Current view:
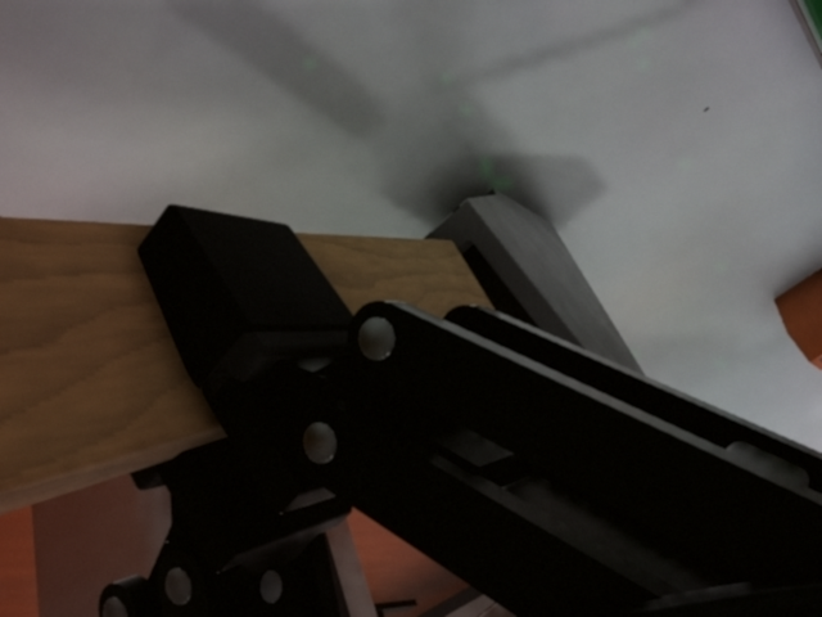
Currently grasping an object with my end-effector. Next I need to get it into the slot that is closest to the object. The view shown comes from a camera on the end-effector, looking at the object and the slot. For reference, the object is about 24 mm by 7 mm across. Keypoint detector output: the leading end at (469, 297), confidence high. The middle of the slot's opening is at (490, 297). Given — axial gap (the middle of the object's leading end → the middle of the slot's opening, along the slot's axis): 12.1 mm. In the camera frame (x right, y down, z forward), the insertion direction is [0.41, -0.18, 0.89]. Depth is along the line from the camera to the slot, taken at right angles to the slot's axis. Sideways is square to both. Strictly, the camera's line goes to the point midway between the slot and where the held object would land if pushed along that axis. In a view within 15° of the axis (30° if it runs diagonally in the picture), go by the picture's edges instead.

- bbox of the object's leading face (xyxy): [426, 238, 513, 356]
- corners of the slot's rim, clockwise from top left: (440, 263), (469, 237), (543, 332), (512, 356)
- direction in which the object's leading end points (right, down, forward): [0.46, -0.06, 0.89]
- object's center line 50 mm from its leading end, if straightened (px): (347, 356)
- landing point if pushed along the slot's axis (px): (488, 288)
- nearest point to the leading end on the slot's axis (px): (472, 307)
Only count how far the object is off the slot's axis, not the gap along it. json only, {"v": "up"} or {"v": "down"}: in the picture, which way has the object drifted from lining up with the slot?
{"v": "up"}
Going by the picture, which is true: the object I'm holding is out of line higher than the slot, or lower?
higher
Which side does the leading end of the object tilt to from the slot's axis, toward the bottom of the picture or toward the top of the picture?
down
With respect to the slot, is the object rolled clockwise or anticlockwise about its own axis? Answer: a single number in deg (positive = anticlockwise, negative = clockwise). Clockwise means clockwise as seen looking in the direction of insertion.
-4
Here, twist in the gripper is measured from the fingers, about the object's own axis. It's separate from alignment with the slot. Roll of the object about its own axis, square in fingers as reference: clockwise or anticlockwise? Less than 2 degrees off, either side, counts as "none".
clockwise
